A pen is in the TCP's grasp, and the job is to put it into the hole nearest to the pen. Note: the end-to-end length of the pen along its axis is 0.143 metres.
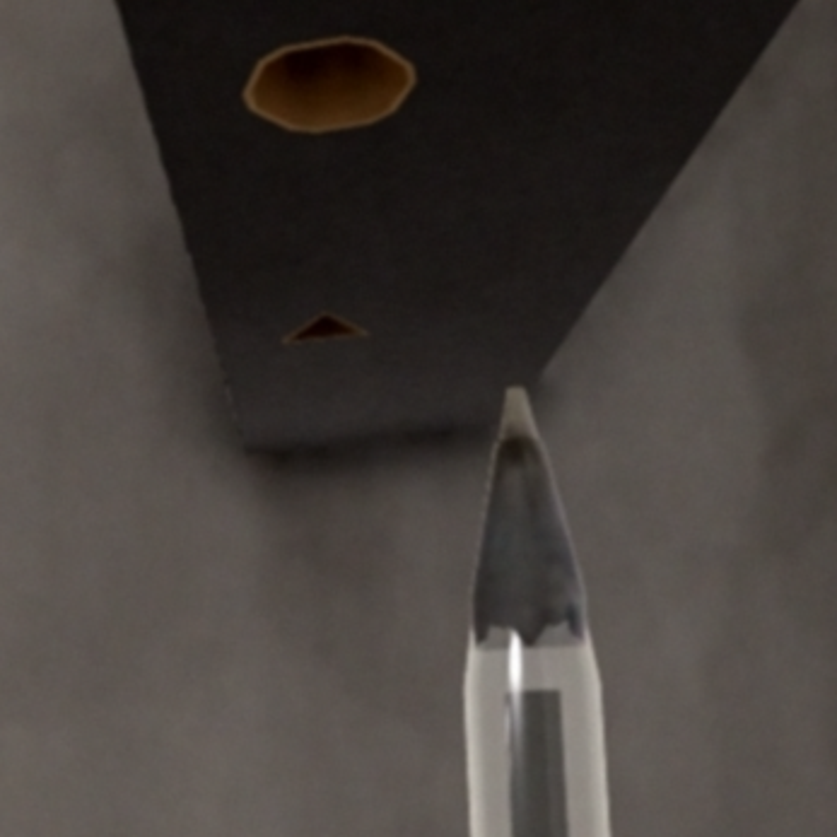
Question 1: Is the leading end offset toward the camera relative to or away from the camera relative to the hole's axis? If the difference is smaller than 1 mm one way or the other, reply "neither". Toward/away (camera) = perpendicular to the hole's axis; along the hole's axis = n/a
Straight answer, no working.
away
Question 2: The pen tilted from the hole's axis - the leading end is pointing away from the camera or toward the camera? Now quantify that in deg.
toward, 1.0°
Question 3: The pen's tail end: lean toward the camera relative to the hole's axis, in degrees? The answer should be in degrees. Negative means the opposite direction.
-1.0
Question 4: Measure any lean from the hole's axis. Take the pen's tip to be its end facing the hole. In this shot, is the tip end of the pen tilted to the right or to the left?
It's tilted to the right.
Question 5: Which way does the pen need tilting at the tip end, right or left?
Left
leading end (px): [515, 389]
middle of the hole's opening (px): [330, 88]
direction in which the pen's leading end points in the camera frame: [-0.05, -0.99, 0.13]
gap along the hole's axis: 18.9 mm
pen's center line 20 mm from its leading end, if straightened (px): [573, 732]
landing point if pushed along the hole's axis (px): [466, 92]
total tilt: 6.2°
